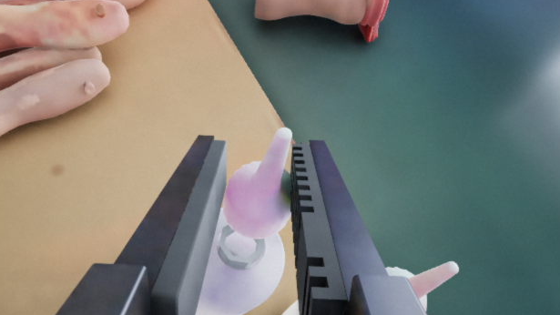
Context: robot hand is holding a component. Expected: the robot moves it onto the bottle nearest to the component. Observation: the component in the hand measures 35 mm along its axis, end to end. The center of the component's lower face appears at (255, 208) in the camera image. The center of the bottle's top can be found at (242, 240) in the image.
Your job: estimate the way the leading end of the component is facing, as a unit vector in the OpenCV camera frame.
[-0.16, 0.44, 0.88]
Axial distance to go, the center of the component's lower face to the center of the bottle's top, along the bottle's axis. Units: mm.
15.2 mm
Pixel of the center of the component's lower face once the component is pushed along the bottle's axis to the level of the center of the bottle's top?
(249, 228)
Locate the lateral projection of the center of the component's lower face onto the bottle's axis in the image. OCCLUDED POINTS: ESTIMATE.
(247, 221)
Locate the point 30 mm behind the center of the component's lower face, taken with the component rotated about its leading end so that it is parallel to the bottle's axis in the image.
(275, 148)
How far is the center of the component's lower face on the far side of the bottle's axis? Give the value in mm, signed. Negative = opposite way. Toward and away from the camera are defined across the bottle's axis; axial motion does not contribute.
4.0
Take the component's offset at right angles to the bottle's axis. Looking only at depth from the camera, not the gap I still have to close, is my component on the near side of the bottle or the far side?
It's on the far side.
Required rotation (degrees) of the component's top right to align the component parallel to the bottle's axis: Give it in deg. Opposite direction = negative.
0
